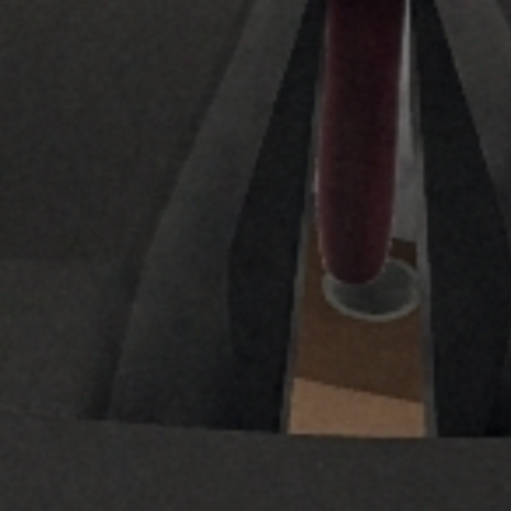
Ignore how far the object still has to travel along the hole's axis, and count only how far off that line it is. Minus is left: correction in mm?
2.6 mm
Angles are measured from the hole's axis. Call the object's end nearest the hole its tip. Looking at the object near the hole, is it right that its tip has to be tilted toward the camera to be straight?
No
